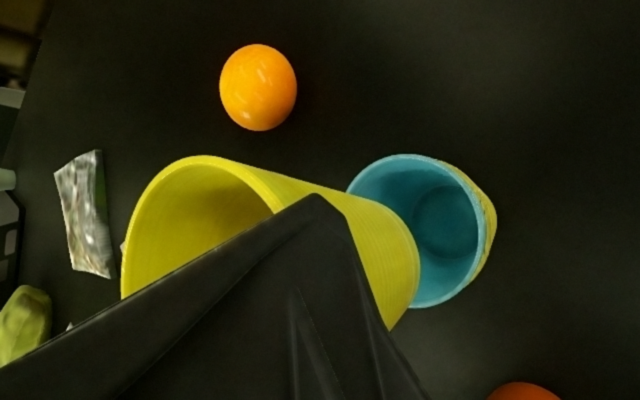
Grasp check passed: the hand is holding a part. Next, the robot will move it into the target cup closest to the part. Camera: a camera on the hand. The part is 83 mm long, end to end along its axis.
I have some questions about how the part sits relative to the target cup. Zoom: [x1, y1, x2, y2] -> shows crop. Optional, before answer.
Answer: [260, 110, 550, 400]
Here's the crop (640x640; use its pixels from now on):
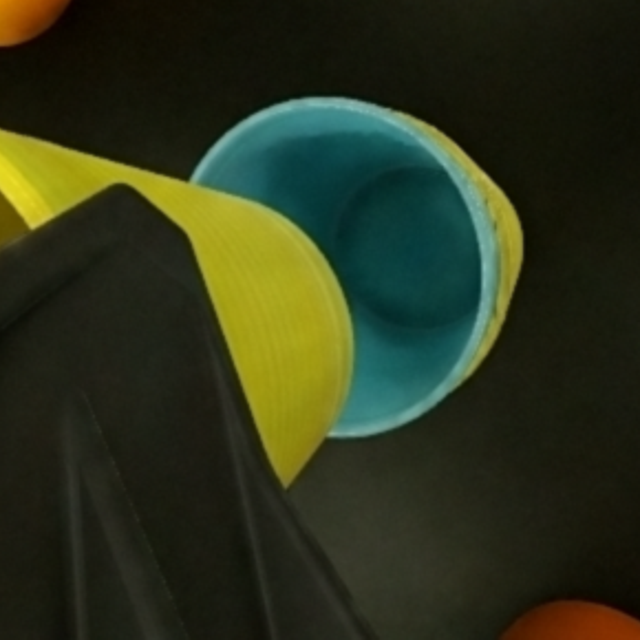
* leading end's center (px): [221, 333]
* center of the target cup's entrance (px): [312, 266]
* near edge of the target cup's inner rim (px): [475, 224]
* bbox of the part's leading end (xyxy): [111, 195, 356, 473]
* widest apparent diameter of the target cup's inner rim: 323 px
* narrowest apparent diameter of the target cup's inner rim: 298 px
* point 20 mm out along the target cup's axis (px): [273, 274]
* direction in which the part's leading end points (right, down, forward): [0.59, -0.01, 0.81]
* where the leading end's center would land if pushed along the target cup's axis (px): [295, 311]

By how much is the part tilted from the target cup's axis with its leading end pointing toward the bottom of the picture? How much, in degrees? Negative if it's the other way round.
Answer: 0

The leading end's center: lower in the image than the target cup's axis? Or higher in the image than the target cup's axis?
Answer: lower

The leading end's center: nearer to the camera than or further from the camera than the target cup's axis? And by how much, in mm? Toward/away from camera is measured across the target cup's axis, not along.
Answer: 7.0 mm further

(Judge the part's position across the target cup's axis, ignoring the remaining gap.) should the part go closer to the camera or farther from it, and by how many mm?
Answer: closer to the camera, 7.0 mm
